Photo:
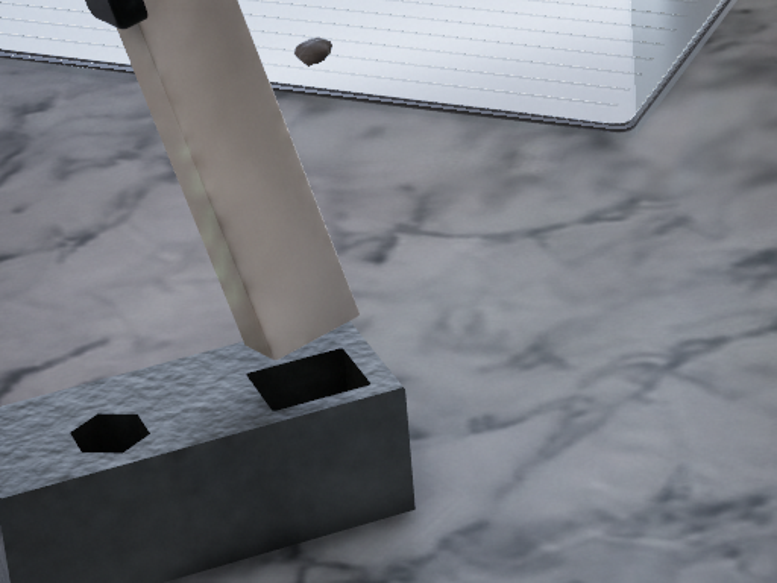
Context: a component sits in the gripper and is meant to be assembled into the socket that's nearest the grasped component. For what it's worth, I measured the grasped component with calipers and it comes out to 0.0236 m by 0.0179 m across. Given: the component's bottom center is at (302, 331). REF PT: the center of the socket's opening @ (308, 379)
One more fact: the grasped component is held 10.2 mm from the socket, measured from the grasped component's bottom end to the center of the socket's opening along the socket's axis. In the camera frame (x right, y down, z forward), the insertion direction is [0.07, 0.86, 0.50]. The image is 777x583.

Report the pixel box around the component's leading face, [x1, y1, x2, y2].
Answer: [244, 301, 361, 362]
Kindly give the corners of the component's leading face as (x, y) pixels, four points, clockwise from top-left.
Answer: (244, 346), (329, 301), (361, 316), (275, 362)
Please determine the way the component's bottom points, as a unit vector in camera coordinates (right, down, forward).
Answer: [0.34, 0.88, 0.35]
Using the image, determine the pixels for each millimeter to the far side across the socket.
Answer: 2.2
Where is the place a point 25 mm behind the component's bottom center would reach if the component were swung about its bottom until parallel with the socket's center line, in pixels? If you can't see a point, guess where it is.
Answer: (293, 237)
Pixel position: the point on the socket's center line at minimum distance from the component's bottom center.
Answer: (304, 341)
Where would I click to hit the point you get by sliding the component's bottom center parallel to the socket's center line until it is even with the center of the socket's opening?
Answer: (306, 368)
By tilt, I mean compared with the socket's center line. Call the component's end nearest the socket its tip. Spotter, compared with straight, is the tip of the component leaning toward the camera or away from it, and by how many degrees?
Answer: Toward the camera, 10°
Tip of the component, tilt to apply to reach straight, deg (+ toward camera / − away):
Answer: -10°
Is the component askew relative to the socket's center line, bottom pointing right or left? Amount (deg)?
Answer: 15 deg right
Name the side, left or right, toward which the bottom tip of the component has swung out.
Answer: right
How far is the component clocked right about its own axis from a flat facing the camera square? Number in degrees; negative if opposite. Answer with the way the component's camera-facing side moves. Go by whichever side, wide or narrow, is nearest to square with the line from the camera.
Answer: +18
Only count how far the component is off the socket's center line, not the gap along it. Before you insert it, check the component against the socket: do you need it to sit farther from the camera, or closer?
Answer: Closer
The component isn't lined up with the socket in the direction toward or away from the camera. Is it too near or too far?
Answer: Too far
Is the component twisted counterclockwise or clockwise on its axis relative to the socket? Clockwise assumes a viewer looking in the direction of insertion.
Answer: counterclockwise
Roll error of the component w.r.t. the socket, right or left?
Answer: right
